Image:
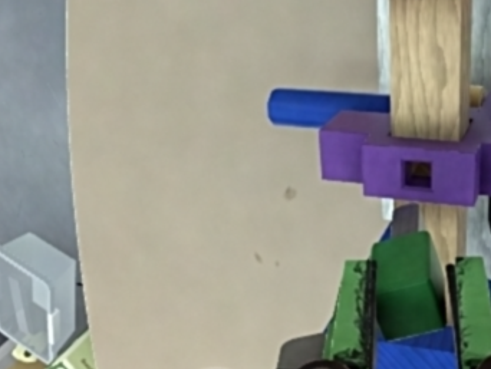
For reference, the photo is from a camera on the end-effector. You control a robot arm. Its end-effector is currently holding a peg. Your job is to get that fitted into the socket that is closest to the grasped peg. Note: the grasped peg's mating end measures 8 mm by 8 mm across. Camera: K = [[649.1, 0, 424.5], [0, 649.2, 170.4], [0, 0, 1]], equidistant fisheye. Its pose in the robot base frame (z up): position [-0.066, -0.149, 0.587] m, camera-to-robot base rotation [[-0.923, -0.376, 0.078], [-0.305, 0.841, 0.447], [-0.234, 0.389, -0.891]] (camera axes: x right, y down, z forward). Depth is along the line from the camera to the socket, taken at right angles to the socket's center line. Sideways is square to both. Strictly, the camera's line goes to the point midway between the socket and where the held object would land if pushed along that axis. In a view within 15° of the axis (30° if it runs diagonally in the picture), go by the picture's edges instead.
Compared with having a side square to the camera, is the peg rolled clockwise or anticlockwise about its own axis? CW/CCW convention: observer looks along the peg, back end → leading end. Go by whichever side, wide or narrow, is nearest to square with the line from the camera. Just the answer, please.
anticlockwise

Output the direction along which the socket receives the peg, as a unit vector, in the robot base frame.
[0.00, 0.00, -1.00]

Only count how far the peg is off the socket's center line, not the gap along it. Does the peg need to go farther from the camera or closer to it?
Closer to the camera, by 6.8 mm.

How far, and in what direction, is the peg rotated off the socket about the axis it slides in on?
16 degrees counterclockwise

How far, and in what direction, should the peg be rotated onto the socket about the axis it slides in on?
16 degrees clockwise

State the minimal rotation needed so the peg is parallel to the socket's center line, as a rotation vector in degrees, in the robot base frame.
[-5, 13, 0]

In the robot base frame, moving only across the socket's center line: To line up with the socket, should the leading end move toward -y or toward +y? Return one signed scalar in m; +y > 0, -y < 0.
-0.0073

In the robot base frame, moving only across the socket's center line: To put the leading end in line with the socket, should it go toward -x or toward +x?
+x

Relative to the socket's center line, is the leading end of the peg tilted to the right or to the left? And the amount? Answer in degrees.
left, 12°

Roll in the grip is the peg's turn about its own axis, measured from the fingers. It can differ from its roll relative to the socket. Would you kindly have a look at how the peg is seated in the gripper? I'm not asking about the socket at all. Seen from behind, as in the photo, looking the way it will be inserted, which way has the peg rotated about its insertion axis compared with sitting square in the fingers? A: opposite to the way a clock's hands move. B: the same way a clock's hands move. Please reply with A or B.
A

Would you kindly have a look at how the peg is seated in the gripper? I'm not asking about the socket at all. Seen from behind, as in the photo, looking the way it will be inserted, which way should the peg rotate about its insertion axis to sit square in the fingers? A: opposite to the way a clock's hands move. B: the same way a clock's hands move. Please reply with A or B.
B

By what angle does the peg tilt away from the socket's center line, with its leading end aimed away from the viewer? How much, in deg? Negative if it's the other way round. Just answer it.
7

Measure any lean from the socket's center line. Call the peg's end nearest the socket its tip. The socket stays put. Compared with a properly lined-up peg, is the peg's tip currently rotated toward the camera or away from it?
The tip is rotated 7° away from the camera.

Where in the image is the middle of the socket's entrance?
(417, 175)

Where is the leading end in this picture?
(409, 211)

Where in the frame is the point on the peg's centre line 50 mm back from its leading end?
(406, 308)

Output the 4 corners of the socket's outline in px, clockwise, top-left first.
(402, 160), (432, 162), (432, 190), (403, 187)

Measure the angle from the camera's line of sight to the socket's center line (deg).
28°

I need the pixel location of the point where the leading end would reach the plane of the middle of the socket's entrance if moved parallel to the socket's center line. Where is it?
(417, 197)

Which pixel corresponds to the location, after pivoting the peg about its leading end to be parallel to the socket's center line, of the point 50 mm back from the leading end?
(355, 305)
